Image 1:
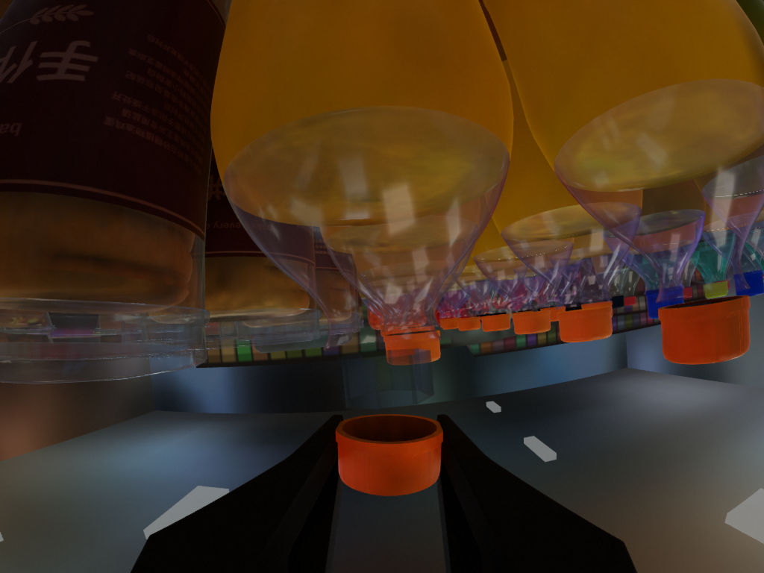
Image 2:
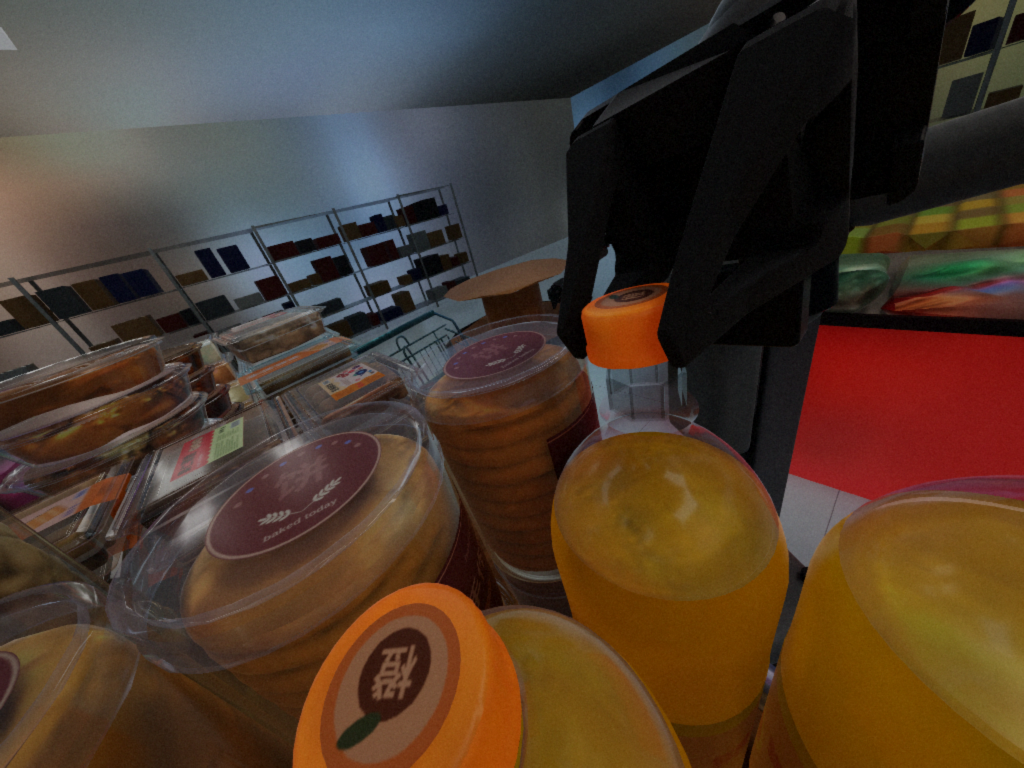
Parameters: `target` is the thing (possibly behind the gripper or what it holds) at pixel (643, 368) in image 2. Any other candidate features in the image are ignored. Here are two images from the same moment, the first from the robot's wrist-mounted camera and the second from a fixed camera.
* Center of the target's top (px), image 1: x=387, y=398
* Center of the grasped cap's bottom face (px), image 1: x=389, y=426
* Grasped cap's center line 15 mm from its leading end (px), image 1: x=389, y=473
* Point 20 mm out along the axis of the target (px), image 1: x=393, y=463
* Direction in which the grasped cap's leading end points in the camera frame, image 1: [0.00, -0.99, 0.11]
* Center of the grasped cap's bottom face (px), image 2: x=637, y=346
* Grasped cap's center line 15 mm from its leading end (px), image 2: x=630, y=301
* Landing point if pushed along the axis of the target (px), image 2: x=639, y=372
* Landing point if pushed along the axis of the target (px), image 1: x=386, y=396

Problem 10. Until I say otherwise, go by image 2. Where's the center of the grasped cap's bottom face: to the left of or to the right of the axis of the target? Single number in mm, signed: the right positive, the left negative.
-1.4

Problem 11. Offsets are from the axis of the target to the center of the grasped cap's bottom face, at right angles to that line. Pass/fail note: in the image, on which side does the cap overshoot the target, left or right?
Left

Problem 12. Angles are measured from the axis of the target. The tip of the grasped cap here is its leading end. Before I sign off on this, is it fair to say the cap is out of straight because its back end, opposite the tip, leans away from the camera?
Yes

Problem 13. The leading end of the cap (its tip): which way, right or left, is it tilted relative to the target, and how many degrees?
Right, 4°

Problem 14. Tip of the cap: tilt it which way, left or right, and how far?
4° to the left

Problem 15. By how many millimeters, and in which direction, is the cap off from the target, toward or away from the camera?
2.1 mm toward the camera

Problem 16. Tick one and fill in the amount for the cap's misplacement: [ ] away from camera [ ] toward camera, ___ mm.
Toward camera, 2.1 mm
